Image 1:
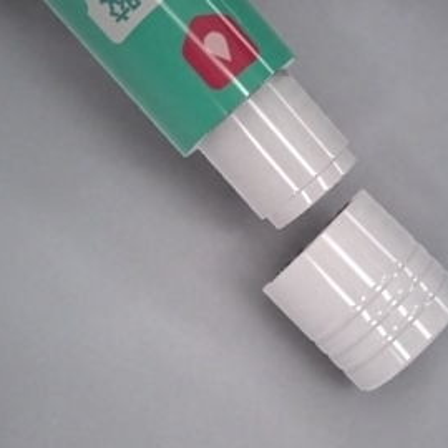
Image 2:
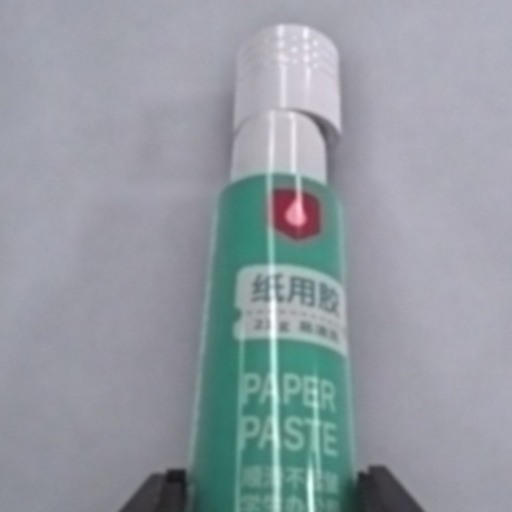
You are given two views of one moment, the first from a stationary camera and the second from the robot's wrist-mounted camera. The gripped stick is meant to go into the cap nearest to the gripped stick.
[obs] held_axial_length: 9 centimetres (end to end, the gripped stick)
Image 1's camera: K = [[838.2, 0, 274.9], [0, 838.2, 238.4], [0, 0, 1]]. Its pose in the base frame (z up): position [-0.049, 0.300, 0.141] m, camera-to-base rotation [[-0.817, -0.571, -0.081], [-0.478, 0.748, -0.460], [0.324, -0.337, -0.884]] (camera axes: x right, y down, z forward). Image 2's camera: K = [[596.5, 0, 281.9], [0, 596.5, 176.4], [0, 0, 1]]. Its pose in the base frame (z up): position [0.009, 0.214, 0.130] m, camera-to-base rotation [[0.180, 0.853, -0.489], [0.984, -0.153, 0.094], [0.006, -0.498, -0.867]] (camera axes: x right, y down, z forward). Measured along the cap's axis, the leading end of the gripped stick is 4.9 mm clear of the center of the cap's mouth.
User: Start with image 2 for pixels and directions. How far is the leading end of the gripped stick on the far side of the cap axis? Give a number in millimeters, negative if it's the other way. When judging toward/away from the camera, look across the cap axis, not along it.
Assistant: -9
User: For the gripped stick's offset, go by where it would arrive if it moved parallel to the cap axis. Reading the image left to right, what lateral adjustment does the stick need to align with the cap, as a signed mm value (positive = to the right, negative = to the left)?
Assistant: +2 mm
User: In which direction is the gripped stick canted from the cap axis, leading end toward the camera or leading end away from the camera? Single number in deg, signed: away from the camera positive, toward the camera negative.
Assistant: 6.9
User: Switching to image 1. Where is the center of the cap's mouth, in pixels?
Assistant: [312, 239]
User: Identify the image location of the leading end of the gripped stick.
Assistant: [317, 194]
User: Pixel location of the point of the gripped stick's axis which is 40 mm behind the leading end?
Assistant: [155, 11]
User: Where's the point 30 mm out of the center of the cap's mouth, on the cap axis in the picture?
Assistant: [192, 119]
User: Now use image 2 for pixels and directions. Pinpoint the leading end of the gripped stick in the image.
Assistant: [279, 136]
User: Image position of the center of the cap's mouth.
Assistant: [286, 140]
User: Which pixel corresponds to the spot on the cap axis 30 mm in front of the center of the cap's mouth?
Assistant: [285, 260]
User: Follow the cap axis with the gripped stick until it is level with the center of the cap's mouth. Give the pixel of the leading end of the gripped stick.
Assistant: [279, 118]
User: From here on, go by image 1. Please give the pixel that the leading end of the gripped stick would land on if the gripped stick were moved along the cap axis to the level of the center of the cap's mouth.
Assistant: [337, 215]
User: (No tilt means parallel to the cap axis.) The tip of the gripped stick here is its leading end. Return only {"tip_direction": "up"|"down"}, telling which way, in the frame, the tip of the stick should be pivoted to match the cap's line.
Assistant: {"tip_direction": "up"}
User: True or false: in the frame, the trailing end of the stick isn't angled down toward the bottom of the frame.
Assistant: True
